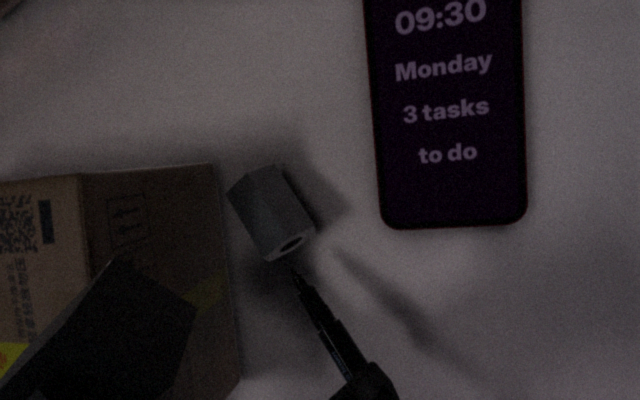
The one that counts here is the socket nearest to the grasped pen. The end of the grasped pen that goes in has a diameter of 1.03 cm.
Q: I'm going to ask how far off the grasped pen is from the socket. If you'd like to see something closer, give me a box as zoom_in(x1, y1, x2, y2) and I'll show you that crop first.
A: zoom_in(220, 200, 350, 330)
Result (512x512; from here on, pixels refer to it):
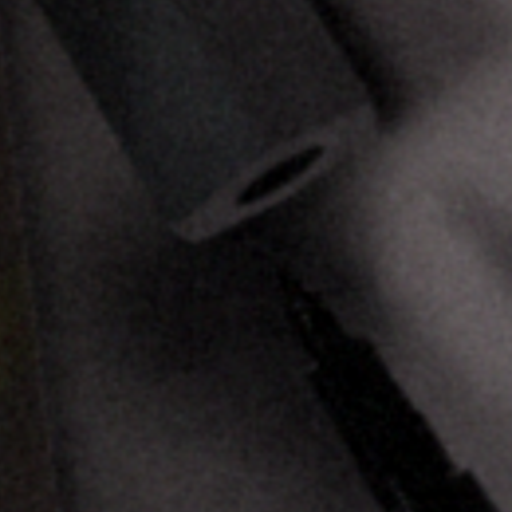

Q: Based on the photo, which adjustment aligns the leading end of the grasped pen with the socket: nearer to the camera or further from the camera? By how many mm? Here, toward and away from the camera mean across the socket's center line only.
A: Hard to tell from this view: somewhere between 7.0 mm nearer and 5.0 mm further. I'd look again from closer, or from another side.

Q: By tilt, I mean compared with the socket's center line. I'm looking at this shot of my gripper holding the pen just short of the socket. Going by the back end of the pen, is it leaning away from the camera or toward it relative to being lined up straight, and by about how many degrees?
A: Toward the camera, 5.4°

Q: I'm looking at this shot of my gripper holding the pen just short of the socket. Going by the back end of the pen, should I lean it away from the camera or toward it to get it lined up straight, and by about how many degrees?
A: Away from the camera, 5.4°

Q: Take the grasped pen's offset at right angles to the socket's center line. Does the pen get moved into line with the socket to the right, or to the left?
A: right

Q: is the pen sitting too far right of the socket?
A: no

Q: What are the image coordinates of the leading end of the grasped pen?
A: (279, 267)

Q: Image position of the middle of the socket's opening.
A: (280, 175)

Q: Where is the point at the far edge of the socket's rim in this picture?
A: (285, 184)

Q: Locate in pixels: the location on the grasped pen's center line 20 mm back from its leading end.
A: (357, 389)

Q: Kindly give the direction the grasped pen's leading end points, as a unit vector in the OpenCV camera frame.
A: [-0.55, -0.76, 0.34]

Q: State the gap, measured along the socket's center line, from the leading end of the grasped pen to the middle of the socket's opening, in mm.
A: 10.0

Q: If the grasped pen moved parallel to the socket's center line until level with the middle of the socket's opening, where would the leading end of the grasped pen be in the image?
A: (242, 207)

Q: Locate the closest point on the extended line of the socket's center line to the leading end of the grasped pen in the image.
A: (318, 236)

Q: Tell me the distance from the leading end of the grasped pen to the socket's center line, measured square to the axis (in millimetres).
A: 8.3
